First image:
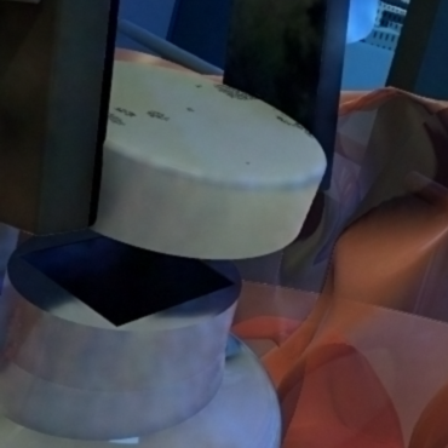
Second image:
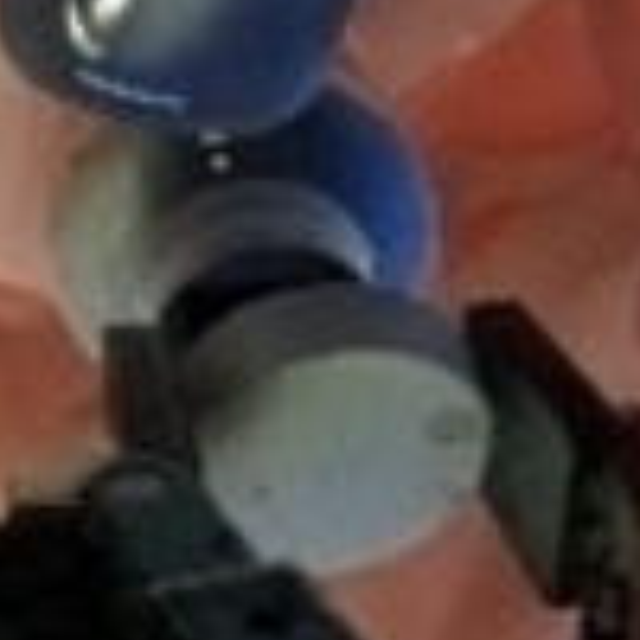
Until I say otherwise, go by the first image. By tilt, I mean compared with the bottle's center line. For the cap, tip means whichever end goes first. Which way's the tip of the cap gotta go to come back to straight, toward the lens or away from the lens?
Toward

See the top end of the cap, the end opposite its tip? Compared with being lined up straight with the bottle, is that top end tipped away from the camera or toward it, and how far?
Toward the camera, 3 degrees.

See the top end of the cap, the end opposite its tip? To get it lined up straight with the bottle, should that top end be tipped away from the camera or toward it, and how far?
Away from the camera, 3 degrees.

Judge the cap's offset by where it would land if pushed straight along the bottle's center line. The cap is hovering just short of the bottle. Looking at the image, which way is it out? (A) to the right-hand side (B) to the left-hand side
A

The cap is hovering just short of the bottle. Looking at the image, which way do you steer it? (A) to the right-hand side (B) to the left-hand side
B

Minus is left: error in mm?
2.5 mm

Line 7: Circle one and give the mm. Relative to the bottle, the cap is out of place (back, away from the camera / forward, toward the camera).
Back, away from the camera, 3.1 mm

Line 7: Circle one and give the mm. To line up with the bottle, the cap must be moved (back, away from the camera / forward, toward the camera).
Forward, toward the camera, 3.1 mm

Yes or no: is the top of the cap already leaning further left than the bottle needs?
no

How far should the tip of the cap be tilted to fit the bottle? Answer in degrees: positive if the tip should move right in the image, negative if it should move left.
+5°

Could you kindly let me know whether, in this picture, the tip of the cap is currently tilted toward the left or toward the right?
The tip is tilted toward the left.
